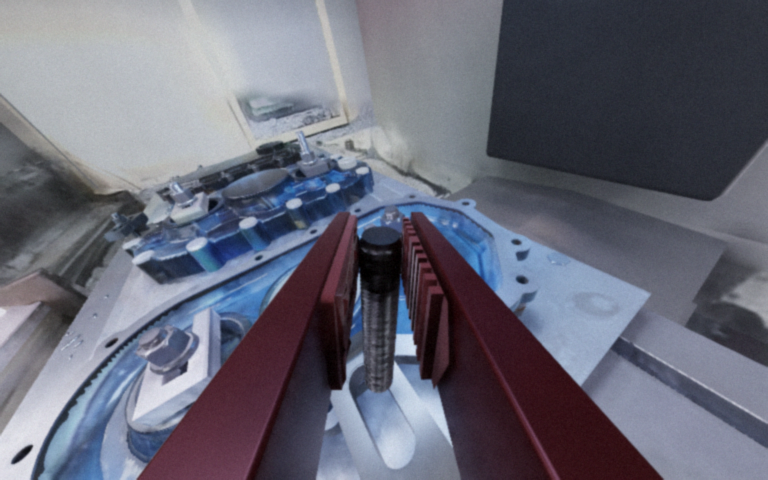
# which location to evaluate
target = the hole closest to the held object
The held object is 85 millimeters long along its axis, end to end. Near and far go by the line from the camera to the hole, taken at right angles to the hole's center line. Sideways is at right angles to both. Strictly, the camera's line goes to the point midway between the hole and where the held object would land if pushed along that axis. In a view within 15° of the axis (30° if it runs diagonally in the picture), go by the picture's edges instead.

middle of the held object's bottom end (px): [378, 377]
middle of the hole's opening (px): [378, 408]
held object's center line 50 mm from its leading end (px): [379, 310]
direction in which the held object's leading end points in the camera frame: [-0.02, 0.86, 0.51]
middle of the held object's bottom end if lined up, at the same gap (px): [374, 401]
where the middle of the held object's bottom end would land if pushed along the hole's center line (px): [382, 385]
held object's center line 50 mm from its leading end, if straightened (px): [355, 325]

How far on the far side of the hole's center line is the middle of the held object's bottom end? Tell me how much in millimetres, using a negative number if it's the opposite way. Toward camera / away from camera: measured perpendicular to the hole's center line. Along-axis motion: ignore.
8.1

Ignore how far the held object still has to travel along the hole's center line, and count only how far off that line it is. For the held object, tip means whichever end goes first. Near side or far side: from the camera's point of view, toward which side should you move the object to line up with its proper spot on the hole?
Near side

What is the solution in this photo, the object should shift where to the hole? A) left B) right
A

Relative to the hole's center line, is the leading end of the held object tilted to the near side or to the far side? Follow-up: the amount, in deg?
near side, 1°
